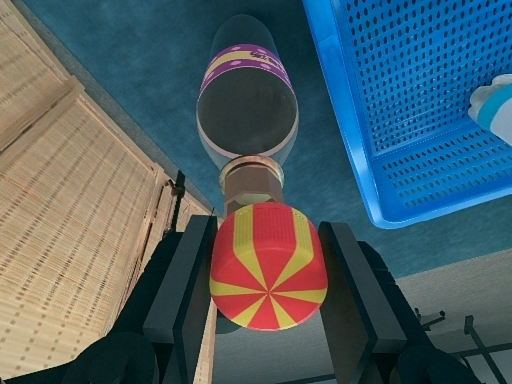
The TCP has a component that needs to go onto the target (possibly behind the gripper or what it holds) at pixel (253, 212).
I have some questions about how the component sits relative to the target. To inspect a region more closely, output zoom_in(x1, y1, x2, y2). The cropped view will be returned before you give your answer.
zoom_in(70, 90, 360, 380)
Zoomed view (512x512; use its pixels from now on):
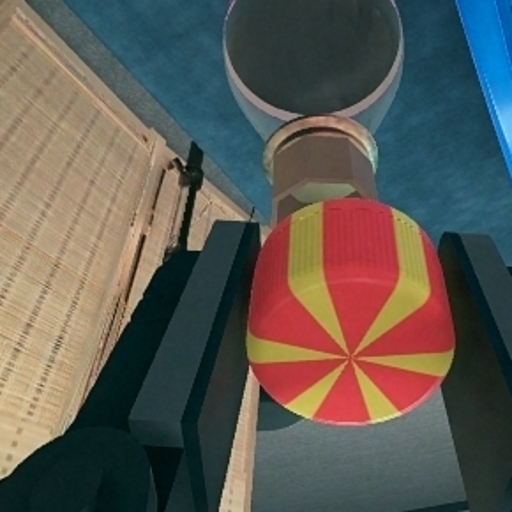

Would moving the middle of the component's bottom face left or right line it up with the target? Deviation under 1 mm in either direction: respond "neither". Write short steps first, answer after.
Leading end at [347, 278], target at [323, 216]
Gap along the axis ≈ 26.2 mm
Pushed straight on, it lands at [337, 175]
Its miss has a component of 16.7 px right
Scale that way ≈ 4.48 px/mm
Offset = 16.7 / 4.48 = 3.7 mm
=> left

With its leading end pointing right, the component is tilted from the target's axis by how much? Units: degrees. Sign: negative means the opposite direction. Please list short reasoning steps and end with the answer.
Leading end at [347, 278]
10 mm back along its center line: [348, 318]
If it were straight, that would be at [352, 332]
The difference has a component of 2.7 px left
At about 6.42 px/mm, that's 2.7 / 6.42 = 0.4 mm
Its rear end leans asin(0.4 / 10) = 2° that way, so its leading end points right
=> 2

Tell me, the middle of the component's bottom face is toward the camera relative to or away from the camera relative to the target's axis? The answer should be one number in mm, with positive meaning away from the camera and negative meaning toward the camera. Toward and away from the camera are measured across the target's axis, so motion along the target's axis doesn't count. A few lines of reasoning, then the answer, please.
Leading end at [347, 278], target at [323, 216]
Gap along the axis ≈ 26.2 mm
Pushed straight on, it lands at [337, 175]
Its miss has a component of 39.8 px toward the camera
Scale that way ≈ 3.12 px/mm
Offset = 39.8 / 3.12 = 12.8 mm
=> -12.8

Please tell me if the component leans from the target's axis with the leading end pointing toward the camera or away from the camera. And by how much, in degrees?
20° away

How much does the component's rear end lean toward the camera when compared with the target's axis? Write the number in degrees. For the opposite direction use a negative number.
20
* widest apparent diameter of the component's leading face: 183 px
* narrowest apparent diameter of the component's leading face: 150 px
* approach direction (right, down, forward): [-0.05, -0.69, 0.72]
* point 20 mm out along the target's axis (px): [328, 290]
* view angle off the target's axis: 48°
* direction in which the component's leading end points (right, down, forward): [0.01, -0.41, 0.91]
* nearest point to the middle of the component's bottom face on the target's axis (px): [329, 318]
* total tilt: 20°
